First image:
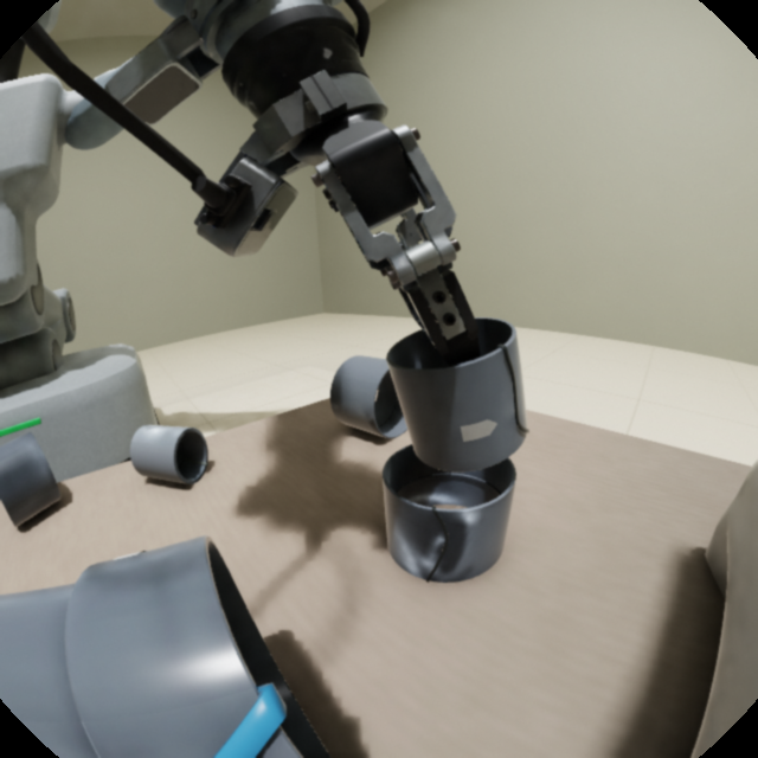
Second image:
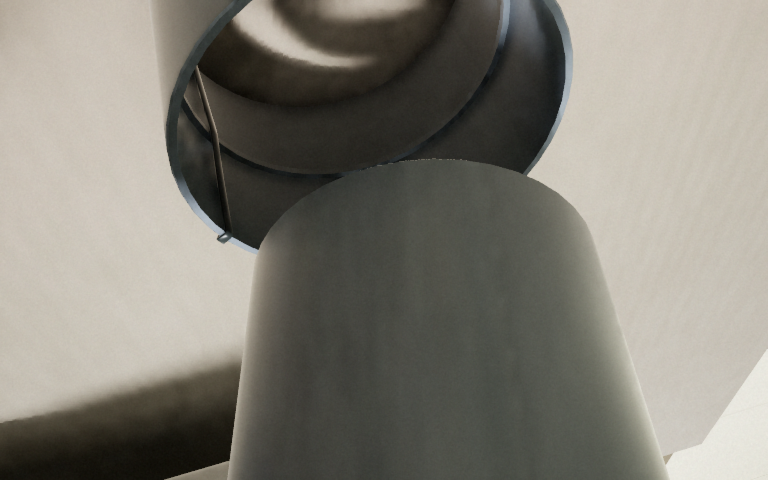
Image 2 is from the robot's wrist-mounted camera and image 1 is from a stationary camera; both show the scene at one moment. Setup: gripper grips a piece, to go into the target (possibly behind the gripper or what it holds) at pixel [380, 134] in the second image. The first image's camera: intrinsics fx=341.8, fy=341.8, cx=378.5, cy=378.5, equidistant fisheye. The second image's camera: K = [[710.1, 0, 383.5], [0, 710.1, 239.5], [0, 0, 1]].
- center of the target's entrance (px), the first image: [449, 468]
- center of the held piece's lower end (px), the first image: [471, 434]
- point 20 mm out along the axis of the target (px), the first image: [450, 442]
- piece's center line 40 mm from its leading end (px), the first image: [459, 375]
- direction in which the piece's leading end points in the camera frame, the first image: [0.29, 0.88, 0.38]
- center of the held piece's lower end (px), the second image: [425, 284]
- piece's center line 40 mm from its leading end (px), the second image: [441, 466]
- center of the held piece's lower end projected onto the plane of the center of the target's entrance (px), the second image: [385, 183]
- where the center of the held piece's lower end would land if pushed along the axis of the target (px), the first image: [468, 476]
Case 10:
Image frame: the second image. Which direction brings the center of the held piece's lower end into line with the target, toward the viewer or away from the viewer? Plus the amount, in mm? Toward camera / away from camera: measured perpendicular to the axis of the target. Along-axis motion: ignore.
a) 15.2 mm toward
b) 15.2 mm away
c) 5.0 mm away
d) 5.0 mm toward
a
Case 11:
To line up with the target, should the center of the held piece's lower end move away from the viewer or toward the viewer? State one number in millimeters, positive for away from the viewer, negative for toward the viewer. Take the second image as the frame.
-15.2
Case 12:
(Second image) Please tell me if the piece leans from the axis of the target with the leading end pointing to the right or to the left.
right
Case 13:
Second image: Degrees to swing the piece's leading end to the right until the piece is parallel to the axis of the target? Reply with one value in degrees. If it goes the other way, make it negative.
-13
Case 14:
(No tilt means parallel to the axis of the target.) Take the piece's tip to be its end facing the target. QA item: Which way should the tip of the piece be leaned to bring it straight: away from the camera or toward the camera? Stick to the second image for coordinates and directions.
The tip should be leaned 7° toward the camera.
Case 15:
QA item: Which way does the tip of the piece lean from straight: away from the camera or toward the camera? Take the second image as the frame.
The tip leans 7° away from the camera.
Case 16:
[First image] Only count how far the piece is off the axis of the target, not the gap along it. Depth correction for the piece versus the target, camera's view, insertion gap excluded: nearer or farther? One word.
farther
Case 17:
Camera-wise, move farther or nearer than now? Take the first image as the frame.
Farther
